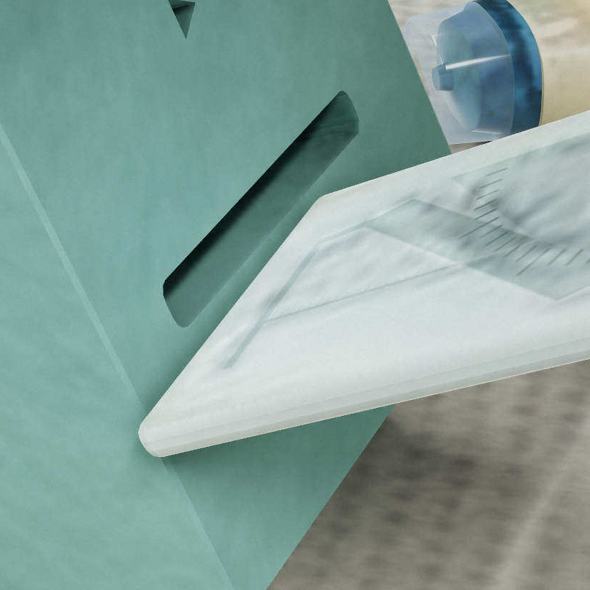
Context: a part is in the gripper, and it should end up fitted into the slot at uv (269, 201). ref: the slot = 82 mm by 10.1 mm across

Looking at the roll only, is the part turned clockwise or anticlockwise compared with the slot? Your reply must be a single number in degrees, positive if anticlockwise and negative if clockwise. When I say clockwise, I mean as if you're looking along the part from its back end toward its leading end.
2
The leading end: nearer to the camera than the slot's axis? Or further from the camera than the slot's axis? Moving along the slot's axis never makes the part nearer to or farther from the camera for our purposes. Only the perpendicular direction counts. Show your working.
Leading end at [238, 319], slot at [269, 201]
Gap along the axis ≈ 4.4 mm
Pushed straight in, it lands at [219, 322]
Its miss has a component of 69.7 px nearer to the camera
Scale that way ≈ 3.04 px/mm
Offset = 69.7 / 3.04 = 22.9 mm
=> nearer
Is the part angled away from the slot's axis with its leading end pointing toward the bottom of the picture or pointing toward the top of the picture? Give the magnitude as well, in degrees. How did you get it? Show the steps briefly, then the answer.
Leading end at [238, 319]
50 mm back along its center line: [460, 258]
If it were straight, that would be at [474, 284]
The difference has a component of 28.1 px toward the top of the picture
At about 5.94 px/mm, that's 28.1 / 5.94 = 4.7 mm
Its back end leans asin(4.7 / 50) = 5° that way, so its leading end points toward the bottom of the picture
=> down, 5 degrees
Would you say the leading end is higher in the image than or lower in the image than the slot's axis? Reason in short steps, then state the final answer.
Leading end at [238, 319], slot at [269, 201]
Gap along the axis ≈ 4.4 mm
Pushed straight in, it lands at [219, 322]
Its miss has a component of 111.2 px toward the bottom of the picture
Scale that way ≈ 5.22 px/mm
Offset = 111.2 / 5.22 = 21.3 mm
=> lower
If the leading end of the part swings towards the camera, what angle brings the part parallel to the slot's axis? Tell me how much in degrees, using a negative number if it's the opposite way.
3
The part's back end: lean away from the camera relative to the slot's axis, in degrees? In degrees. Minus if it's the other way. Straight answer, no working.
-3
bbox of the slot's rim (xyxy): [158, 85, 363, 334]
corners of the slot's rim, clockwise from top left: [344, 85], [363, 127], [181, 334], [158, 287]
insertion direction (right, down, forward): [-0.77, 0.14, 0.63]
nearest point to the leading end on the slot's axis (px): [287, 197]
